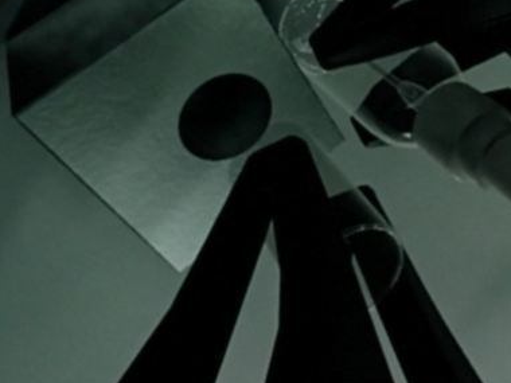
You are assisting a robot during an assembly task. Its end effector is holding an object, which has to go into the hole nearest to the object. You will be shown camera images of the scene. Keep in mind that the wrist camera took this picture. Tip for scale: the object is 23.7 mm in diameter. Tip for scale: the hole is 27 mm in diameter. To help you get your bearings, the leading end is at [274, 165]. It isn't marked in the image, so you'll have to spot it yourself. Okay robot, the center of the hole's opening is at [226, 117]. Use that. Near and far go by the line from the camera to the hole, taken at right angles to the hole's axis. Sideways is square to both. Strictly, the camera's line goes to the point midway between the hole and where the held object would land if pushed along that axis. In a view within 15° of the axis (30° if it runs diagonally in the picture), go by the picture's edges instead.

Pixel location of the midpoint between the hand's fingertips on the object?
[314, 178]
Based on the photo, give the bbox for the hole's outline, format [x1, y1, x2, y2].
[178, 73, 271, 160]
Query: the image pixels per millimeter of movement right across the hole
3.7
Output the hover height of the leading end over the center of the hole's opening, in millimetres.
24.2 mm
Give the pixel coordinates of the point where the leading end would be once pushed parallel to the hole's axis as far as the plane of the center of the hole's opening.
[240, 118]
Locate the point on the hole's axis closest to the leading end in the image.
[258, 165]
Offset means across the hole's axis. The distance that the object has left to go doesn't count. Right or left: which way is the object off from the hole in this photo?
It's off to the right.
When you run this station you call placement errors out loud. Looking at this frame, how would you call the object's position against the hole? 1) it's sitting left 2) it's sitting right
2
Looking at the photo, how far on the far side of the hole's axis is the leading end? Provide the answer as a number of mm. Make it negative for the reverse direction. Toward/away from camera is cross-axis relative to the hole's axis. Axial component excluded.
3.0
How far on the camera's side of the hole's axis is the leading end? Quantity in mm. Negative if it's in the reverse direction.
-3.0
